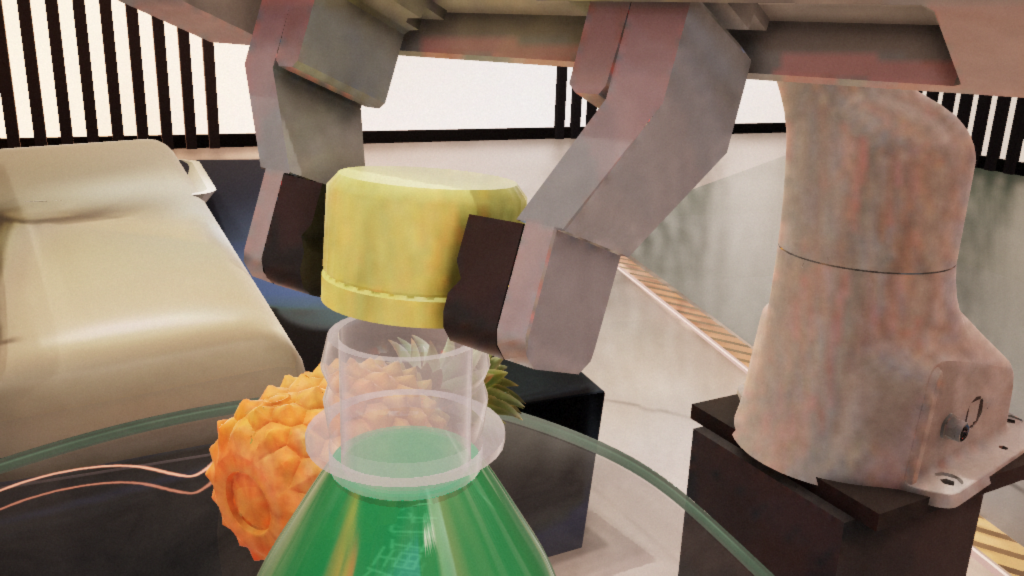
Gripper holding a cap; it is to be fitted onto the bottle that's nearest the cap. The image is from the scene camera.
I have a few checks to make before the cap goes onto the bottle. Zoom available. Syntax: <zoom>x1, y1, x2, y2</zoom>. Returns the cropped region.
<zoom>190, 90, 570, 470</zoom>
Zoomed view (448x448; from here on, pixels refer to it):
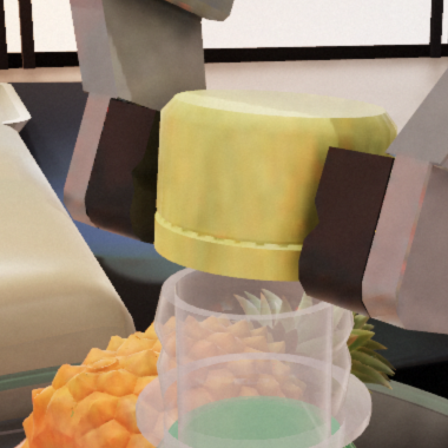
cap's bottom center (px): [273, 247]
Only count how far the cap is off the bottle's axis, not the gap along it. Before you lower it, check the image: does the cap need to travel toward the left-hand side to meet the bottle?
Yes
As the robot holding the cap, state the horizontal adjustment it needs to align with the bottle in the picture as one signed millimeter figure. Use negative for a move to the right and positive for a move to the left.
+2.4 mm
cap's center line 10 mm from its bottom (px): [277, 173]
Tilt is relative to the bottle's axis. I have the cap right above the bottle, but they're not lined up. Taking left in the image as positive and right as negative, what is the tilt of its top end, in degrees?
-3°
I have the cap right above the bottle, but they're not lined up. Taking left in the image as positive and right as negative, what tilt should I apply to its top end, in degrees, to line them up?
3°
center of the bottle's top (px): [255, 286]
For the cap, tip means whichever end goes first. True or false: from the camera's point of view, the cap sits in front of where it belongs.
True
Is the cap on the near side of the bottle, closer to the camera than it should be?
Yes
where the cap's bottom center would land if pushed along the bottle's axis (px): [273, 291]
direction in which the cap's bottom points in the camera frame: [-0.08, 0.97, 0.23]
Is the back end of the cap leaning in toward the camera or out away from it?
away
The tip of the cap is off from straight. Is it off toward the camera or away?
toward
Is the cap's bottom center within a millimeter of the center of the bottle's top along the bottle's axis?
no
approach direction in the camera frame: [-0.03, 0.96, 0.29]
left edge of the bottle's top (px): [159, 286]
